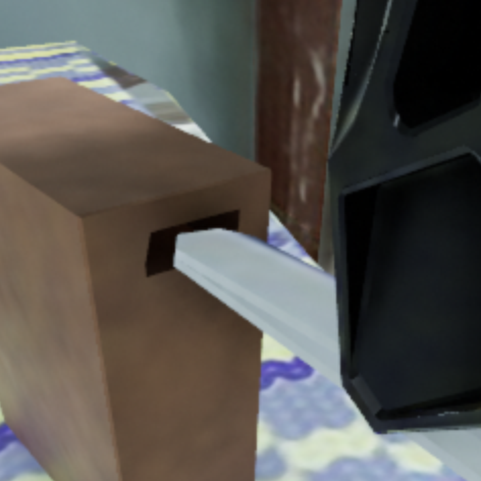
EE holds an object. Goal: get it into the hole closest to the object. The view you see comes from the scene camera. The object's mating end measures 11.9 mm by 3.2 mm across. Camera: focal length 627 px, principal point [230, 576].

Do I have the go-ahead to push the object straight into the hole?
Not yet. Roll the object 5 degrees anticlockwise, as seen from its rear end. Then guide it straight in.
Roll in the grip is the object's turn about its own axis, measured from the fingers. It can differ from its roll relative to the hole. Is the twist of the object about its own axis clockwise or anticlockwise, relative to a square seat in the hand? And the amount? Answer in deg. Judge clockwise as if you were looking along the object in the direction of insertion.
clockwise, 6 degrees
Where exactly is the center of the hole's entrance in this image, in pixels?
[193, 242]
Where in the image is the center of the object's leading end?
[197, 239]
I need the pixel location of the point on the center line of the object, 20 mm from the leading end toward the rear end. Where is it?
[308, 307]
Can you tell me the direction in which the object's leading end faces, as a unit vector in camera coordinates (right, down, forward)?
[-0.59, -0.62, 0.52]
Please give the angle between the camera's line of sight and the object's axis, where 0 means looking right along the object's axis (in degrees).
39 degrees
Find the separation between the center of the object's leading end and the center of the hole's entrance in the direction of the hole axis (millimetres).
0 mm
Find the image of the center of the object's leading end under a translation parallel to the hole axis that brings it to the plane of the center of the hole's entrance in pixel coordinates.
[196, 239]
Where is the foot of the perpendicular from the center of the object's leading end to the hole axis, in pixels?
[194, 243]
